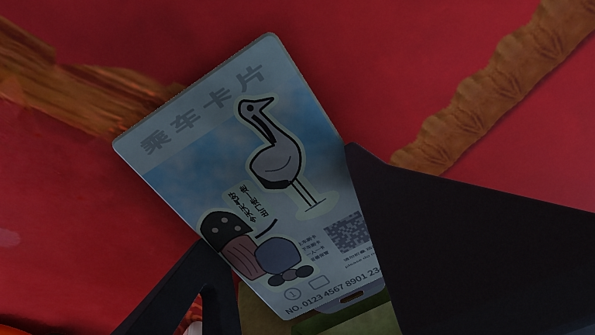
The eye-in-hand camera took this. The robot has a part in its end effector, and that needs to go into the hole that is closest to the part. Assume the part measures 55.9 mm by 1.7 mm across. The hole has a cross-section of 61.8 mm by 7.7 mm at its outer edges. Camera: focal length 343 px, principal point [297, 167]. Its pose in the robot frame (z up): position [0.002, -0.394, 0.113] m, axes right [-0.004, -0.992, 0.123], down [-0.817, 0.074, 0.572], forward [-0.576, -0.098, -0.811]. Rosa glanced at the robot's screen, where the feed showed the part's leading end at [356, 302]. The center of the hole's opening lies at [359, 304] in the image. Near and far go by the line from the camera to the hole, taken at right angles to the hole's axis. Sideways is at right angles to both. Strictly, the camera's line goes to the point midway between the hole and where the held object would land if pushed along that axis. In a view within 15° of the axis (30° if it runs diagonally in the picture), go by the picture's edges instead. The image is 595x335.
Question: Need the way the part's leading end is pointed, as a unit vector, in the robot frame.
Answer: [-0.84, -0.52, 0.16]
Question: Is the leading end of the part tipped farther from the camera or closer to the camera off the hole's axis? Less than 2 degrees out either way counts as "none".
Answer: closer
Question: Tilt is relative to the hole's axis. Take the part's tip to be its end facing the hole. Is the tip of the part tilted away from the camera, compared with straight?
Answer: No
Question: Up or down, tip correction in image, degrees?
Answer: Up 4.7°
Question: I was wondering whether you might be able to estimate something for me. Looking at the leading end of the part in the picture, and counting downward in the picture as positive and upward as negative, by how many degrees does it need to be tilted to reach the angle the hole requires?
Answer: -4.7°
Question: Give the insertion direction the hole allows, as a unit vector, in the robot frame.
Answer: [-0.84, -0.54, 0.00]
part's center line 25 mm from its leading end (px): [322, 260]
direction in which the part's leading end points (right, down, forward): [0.54, 0.74, 0.40]
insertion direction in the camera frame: [0.54, 0.65, 0.54]
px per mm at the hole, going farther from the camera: 2.3
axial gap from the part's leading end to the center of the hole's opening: 2.3 mm
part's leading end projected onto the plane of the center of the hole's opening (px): [358, 304]
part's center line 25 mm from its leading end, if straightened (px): [323, 269]
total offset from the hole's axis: 0.1 mm
